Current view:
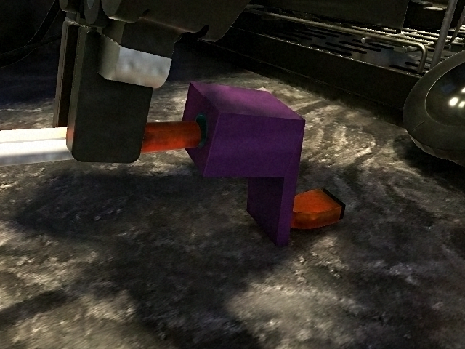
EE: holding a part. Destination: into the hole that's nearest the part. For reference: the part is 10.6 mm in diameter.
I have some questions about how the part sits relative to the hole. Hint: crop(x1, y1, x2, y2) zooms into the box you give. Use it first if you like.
crop(110, 70, 230, 190)
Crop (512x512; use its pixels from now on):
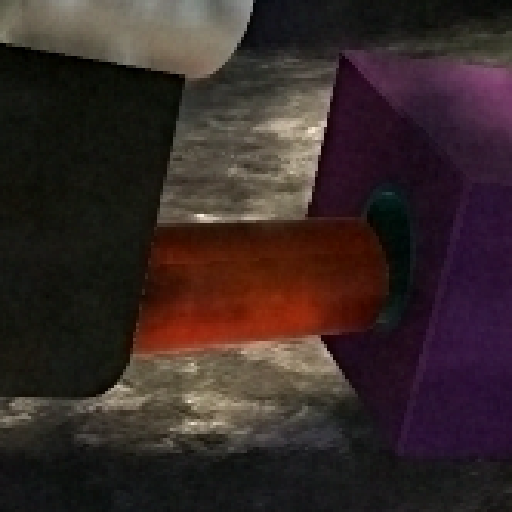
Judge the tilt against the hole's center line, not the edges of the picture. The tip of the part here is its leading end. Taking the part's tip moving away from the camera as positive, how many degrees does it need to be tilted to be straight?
-8.8°
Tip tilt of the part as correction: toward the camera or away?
As correction, the tip should be tilted 8.8° toward the camera.
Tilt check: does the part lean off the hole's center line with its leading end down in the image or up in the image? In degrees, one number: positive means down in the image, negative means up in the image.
-6.4
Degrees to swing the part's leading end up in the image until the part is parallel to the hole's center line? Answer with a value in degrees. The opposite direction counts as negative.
-6.4
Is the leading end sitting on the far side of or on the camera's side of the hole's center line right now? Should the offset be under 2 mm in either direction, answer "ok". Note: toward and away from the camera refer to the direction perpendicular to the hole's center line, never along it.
ok
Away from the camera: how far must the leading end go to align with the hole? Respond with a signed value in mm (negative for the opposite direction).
-1
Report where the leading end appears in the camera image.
(358, 273)
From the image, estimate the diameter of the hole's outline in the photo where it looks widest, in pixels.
130 px
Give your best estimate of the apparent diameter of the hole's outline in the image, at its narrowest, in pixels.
52 px
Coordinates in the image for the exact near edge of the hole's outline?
(411, 258)
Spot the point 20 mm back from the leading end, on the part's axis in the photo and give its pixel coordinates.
(151, 289)
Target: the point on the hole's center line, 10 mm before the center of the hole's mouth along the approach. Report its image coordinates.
(278, 250)
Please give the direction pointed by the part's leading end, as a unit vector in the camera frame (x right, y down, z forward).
[0.80, -0.13, 0.59]
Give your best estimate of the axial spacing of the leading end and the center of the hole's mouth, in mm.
2 mm
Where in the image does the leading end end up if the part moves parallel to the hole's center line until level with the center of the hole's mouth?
(379, 275)
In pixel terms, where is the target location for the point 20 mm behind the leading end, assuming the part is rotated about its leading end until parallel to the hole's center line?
(138, 261)
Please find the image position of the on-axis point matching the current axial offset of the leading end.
(363, 256)
